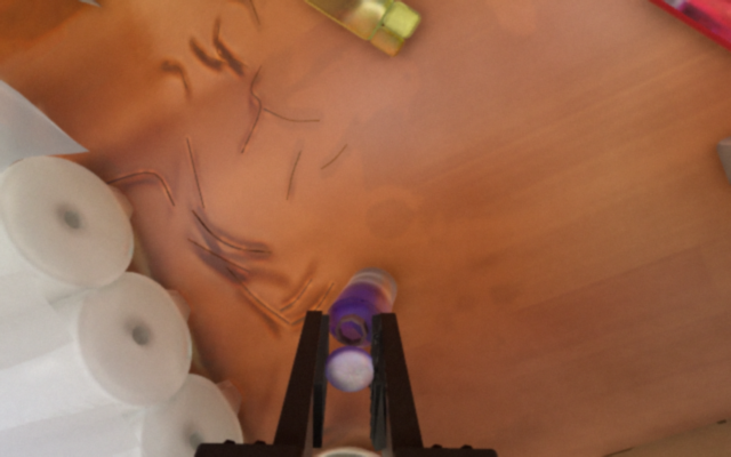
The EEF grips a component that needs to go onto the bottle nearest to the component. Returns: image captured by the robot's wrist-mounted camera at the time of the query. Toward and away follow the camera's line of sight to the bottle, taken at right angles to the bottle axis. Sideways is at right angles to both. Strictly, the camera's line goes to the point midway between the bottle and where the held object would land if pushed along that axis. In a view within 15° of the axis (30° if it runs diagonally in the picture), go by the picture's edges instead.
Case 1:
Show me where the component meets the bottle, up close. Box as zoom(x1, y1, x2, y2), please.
zoom(310, 290, 430, 410)
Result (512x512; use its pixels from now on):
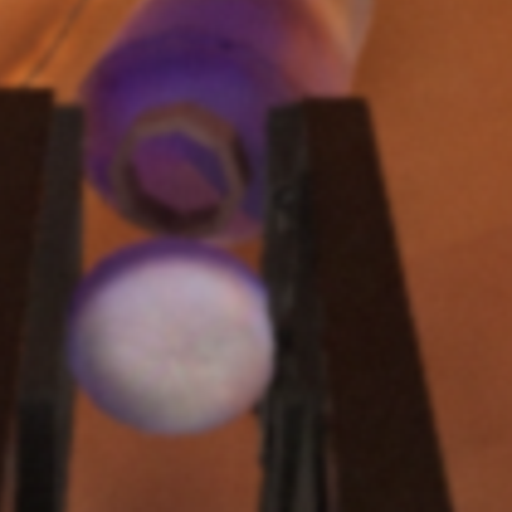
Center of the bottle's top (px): [175, 181]
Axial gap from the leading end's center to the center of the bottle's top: 19 mm
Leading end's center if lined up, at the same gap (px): [128, 279]
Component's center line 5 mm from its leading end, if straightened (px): [159, 345]
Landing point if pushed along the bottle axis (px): [216, 213]
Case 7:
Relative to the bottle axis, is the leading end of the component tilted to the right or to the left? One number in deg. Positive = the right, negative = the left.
-11
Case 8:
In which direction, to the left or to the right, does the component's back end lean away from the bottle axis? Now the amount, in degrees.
11° right
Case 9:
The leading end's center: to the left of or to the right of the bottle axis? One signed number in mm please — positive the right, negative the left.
5
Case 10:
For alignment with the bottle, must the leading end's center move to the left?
Yes
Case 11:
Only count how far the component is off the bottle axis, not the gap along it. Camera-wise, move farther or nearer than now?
Nearer
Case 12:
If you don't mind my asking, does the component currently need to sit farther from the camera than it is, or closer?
closer
